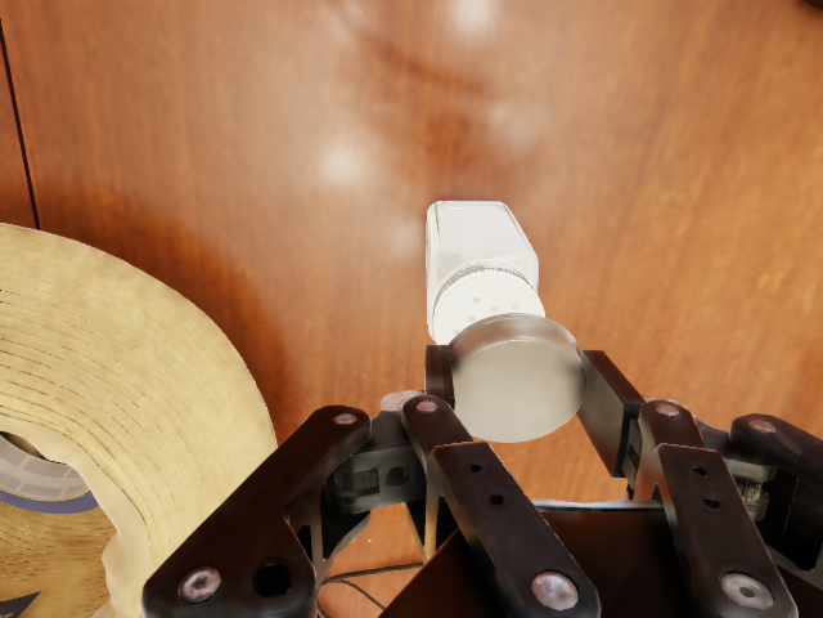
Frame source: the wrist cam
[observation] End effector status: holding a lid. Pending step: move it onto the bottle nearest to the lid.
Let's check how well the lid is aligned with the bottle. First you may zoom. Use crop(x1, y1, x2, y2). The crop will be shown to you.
crop(410, 270, 650, 510)
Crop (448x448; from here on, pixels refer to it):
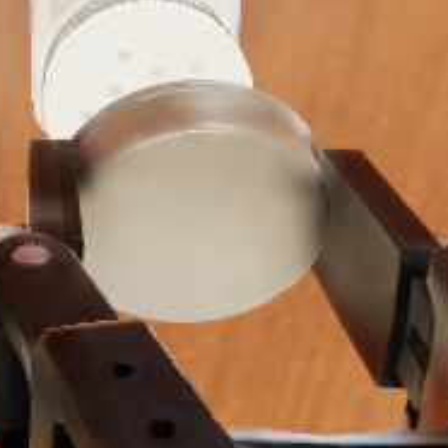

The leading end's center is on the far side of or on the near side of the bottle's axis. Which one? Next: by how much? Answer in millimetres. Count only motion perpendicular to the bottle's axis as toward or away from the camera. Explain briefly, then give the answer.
Leading end at (184, 184), bottle at (148, 107)
Gap along the axis ≈ 22.7 mm
Pushed straight on, it lands at (167, 122)
Its miss has a component of 19.4 px to the far side
Scale that way ≈ 4.67 px/mm
Offset = 19.4 / 4.67 = 4.2 mm
=> 4.2 mm to the far side

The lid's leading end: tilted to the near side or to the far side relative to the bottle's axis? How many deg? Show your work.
Leading end at (184, 184)
10 mm back along its center line: (193, 225)
If it were straight, that would be at (194, 217)
The difference has a component of 8.6 px to the far side
At about 5.23 px/mm, that's 8.6 / 5.23 = 1.6 mm
Its rear end leans asin(1.6 / 10) = 9° that way, so its leading end points to the near side
=> 9° to the near side

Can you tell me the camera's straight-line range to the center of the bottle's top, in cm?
19.2 cm

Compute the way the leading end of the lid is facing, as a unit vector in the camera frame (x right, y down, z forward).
[0.00, -0.56, 0.83]
